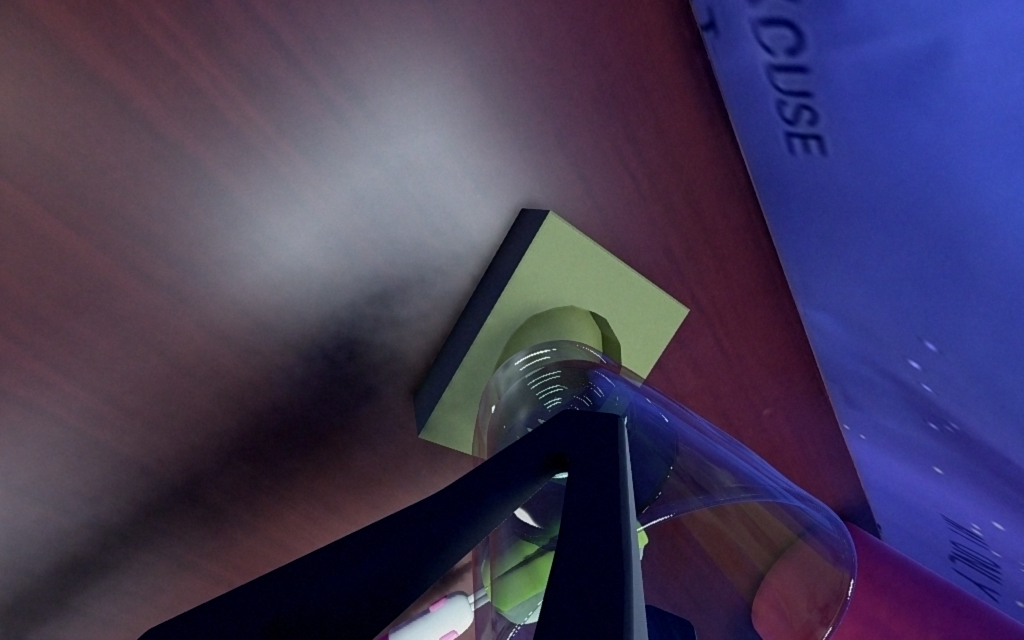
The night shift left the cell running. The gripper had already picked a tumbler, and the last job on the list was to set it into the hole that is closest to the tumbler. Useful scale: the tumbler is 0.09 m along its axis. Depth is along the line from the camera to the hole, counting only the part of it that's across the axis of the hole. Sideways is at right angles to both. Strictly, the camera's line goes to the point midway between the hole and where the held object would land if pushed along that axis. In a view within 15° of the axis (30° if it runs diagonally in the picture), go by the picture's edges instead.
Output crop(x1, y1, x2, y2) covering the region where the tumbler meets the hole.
crop(280, 50, 870, 640)
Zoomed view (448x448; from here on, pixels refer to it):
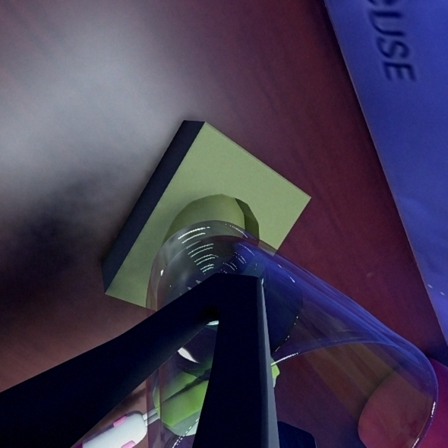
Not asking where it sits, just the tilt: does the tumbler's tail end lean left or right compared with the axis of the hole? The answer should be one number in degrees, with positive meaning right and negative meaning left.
-6
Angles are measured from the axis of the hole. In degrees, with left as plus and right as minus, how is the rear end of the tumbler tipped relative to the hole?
+6°
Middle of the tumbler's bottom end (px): [205, 270]
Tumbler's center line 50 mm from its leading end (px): [243, 340]
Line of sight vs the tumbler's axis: 37 deg
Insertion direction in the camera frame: [-0.30, -0.29, 0.91]
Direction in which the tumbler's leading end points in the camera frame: [-0.20, -0.34, 0.92]
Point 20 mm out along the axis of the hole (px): [227, 258]
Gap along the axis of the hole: 26.6 mm
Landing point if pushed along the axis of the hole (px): [189, 249]
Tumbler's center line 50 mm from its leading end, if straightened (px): [256, 333]
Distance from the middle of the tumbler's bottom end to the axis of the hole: 16.8 mm
